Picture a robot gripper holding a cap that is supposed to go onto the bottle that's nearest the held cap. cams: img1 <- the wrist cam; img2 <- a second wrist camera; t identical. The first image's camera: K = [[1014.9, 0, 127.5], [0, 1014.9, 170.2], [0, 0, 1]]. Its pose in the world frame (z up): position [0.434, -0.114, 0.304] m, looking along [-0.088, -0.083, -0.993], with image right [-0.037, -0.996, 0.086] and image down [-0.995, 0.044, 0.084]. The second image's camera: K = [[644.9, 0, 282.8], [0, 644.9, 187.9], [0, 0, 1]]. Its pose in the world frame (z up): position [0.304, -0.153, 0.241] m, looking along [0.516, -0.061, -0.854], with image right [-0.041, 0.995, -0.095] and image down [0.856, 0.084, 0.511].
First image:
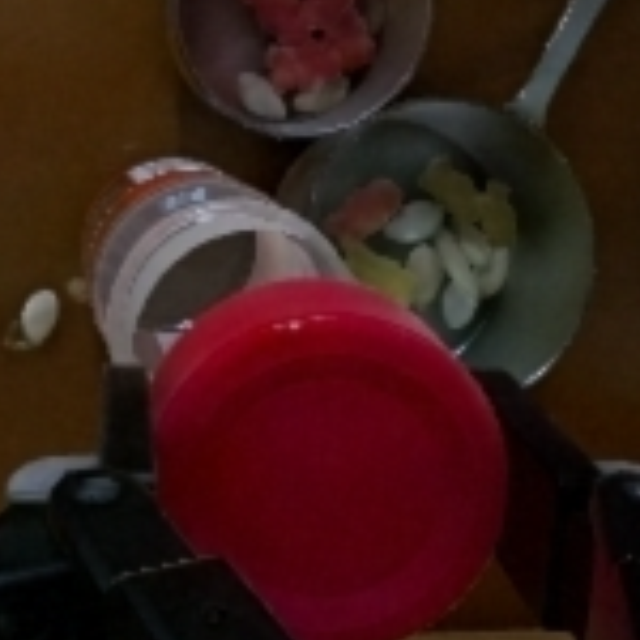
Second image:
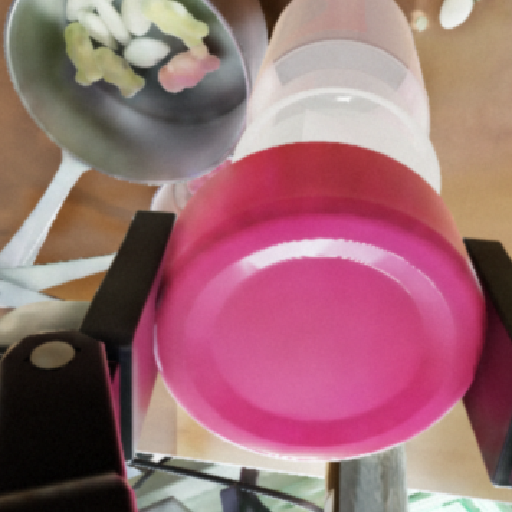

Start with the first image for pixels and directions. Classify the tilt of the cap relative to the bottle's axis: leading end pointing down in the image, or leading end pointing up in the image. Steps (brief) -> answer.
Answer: Leading end at (304, 438)
20 mm back along its center line: (329, 495)
If it were straight, that would be at (341, 487)
The difference has a component of 7.9 px down in the image
At about 6.91 px/mm, that's 7.9 / 6.91 = 1.1 mm
Its rear end leans asin(1.1 / 20) = 3° that way, so its leading end points up in the image
Final answer: up

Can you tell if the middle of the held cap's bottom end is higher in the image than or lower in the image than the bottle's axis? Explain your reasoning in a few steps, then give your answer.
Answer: Leading end at (304, 438), bottle at (236, 329)
Gap along the axis ≈ 41.0 mm
Pushed straight on, it lands at (251, 367)
Its miss has a component of 38.5 px down in the image
Scale that way ≈ 4.92 px/mm
Offset = 38.5 / 4.92 = 7.8 mm
Final answer: lower
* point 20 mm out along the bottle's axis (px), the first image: (258, 355)
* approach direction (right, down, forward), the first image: [-0.09, -0.08, 0.99]
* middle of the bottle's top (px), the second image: (333, 195)
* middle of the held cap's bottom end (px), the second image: (314, 275)
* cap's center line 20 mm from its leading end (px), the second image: (318, 352)
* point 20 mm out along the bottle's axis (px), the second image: (330, 244)
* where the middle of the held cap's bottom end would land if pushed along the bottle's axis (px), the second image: (323, 165)

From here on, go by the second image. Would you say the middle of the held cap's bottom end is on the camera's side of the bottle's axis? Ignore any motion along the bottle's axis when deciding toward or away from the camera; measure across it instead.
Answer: yes

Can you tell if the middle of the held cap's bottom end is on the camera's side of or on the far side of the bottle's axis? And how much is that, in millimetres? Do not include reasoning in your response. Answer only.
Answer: camera's side, 8.0 mm
